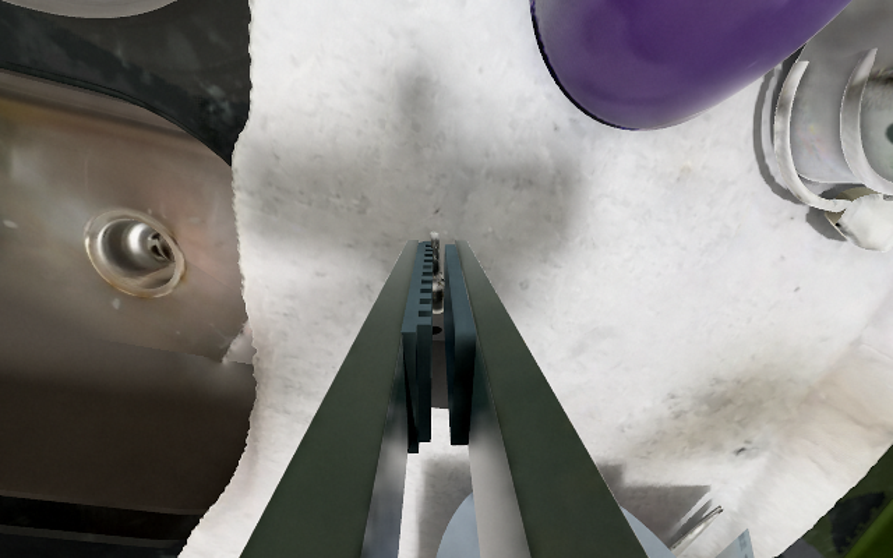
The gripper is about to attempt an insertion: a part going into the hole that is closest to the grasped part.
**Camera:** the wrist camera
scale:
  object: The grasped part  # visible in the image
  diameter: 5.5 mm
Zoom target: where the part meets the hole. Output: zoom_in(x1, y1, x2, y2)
zoom_in(350, 200, 550, 400)
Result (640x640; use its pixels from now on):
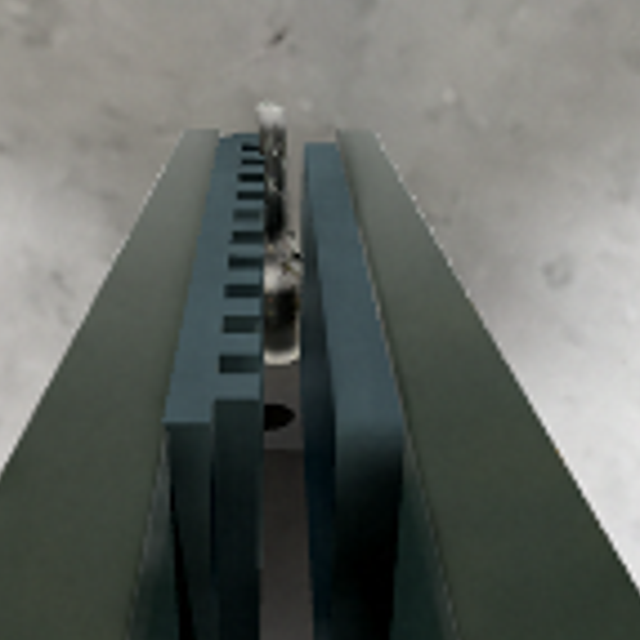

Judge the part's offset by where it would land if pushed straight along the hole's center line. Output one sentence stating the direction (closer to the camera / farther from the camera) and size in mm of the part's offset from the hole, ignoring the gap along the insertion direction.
The part is 7.0 mm closer to the camera.

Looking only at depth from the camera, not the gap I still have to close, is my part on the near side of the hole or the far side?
It's on the near side.

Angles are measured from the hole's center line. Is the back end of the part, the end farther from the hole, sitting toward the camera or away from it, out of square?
Toward the camera

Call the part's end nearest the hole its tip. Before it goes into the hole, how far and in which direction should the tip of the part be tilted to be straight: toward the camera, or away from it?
20° toward the camera
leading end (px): (277, 349)
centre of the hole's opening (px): (265, 416)
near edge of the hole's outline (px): (265, 431)
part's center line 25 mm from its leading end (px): (271, 124)
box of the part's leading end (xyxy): [248, 330, 306, 369]
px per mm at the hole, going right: 9.3
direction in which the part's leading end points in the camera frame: [0.00, 0.79, 0.61]
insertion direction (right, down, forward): [0.04, 0.95, 0.30]
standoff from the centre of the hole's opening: 10.9 mm
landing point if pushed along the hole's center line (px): (282, 448)
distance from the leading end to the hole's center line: 7.2 mm
